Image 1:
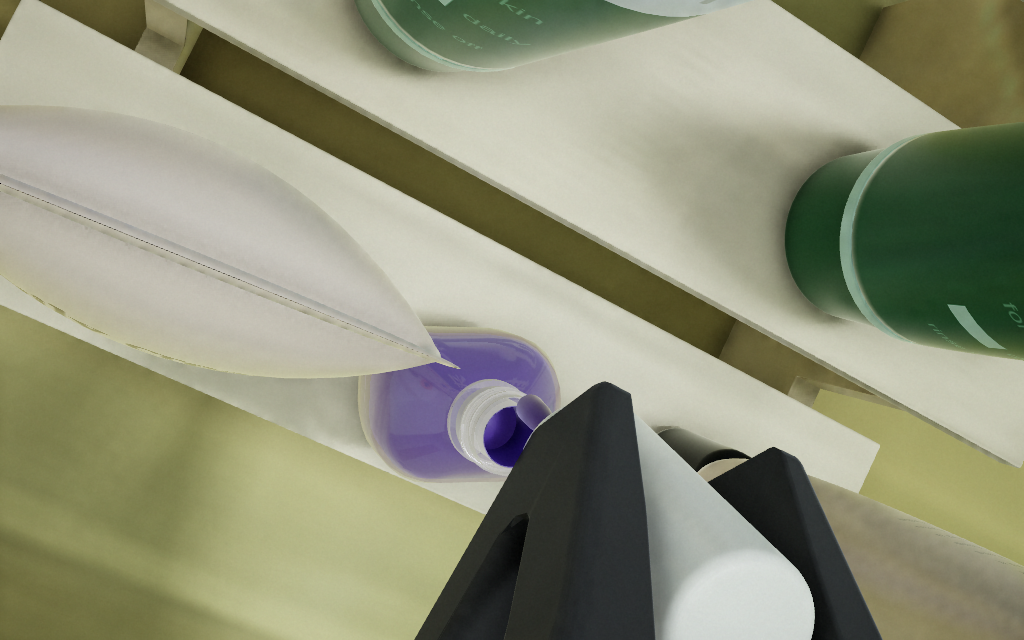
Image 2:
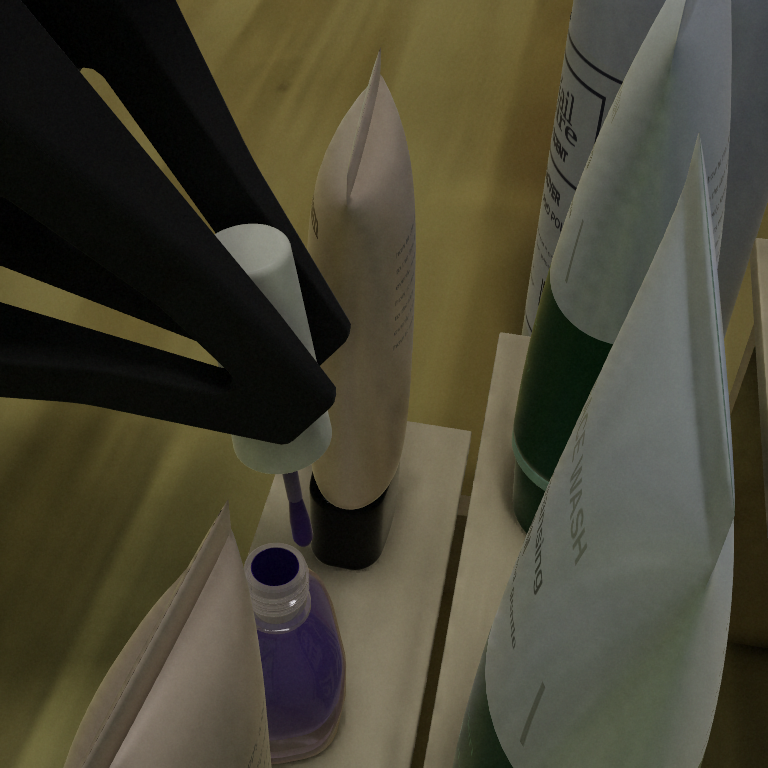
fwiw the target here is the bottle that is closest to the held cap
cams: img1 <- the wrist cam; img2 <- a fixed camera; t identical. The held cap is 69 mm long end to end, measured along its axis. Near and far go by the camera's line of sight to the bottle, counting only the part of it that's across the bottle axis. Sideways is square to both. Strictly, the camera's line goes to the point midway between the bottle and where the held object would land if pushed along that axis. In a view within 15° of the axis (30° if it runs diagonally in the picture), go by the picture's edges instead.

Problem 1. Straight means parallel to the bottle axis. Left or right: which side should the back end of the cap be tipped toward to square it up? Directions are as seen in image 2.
Right

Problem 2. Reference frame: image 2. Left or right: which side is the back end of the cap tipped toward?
Left

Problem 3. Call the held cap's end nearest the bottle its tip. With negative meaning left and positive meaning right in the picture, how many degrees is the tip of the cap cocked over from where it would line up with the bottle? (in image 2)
7°

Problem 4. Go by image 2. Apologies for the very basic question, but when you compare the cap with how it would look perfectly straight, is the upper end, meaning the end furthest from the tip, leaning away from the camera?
Yes

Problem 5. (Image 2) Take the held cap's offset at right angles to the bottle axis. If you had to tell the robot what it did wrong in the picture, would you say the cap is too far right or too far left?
I'd say it's too far right.

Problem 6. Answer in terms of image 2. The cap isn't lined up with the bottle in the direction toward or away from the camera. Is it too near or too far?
Too far

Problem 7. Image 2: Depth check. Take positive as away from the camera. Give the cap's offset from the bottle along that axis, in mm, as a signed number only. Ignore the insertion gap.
+1.1
